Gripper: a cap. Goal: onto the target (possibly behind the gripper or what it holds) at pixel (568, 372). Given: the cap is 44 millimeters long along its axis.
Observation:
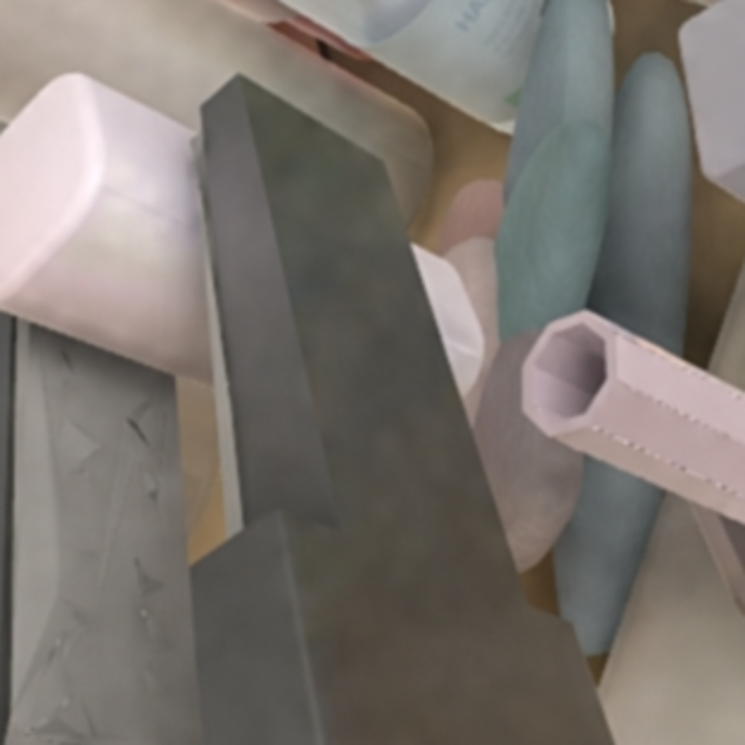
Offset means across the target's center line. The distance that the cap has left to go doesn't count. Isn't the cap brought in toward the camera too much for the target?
Yes

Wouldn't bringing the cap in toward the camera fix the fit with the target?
No

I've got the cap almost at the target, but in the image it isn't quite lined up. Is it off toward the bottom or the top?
bottom

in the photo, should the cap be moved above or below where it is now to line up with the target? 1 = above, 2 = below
1

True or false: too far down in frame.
True

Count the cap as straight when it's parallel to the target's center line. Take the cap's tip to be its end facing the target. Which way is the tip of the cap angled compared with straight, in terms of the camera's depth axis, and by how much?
Away from the camera, 5°
